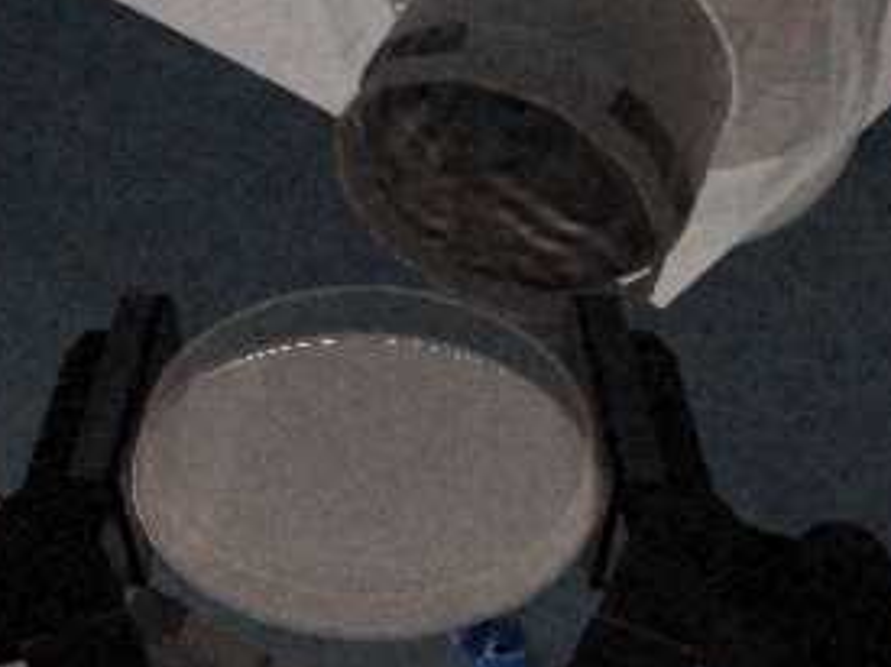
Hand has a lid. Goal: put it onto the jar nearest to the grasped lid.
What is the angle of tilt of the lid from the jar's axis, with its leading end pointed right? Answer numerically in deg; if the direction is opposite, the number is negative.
-19

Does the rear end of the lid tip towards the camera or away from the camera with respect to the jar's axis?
towards

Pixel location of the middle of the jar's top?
(493, 209)

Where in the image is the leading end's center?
(367, 463)

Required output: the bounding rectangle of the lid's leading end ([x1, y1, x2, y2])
[141, 285, 594, 597]

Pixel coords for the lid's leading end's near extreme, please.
(421, 289)

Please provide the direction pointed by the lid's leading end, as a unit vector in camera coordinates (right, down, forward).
[0.05, -0.75, 0.66]

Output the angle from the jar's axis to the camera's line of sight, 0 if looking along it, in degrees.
53

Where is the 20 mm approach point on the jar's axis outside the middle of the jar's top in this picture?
(439, 313)

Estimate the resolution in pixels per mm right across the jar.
7.0

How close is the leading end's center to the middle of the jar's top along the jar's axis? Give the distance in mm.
43.6 mm

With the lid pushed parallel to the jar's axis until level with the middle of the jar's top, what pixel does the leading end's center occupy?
(493, 219)
